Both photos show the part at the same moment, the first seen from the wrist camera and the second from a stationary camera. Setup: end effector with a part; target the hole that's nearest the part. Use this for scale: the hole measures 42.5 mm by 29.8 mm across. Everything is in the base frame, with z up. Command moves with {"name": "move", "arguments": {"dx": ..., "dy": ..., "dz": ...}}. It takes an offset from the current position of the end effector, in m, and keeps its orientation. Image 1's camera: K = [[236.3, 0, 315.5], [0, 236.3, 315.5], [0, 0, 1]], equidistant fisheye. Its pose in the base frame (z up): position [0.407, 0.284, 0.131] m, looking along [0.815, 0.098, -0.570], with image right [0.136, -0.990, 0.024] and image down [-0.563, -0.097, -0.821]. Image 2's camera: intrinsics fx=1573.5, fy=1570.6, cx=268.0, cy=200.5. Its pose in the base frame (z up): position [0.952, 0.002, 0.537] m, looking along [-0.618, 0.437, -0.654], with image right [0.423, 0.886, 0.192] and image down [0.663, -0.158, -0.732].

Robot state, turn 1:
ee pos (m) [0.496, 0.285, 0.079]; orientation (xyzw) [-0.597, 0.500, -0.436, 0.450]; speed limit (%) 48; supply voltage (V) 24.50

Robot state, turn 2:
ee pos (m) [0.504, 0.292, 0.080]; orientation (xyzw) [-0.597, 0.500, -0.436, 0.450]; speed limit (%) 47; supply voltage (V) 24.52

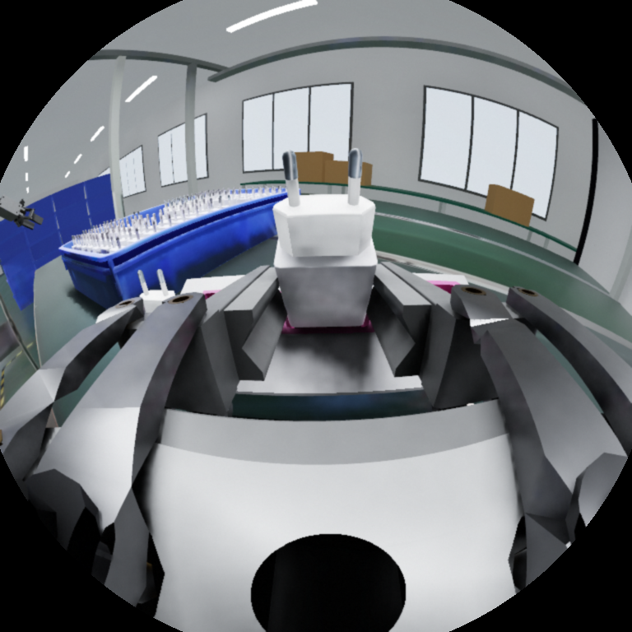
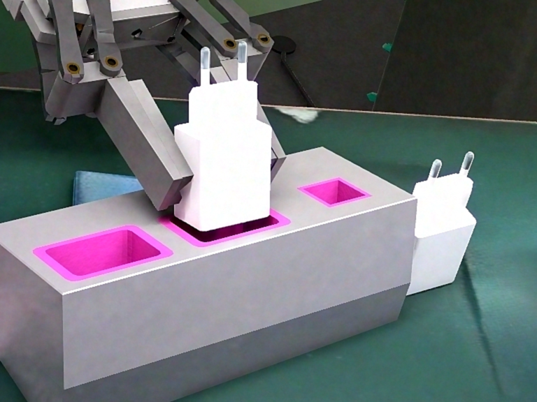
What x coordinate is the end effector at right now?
0.504 m
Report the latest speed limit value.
47%
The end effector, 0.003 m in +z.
{"name": "move", "arguments": {"dx": 0.000, "dy": 0.000, "dz": 0.003}}
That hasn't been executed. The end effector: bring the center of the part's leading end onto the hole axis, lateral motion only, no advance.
{"name": "move", "arguments": {"dx": 0.003, "dy": 0.000, "dz": 0.001}}
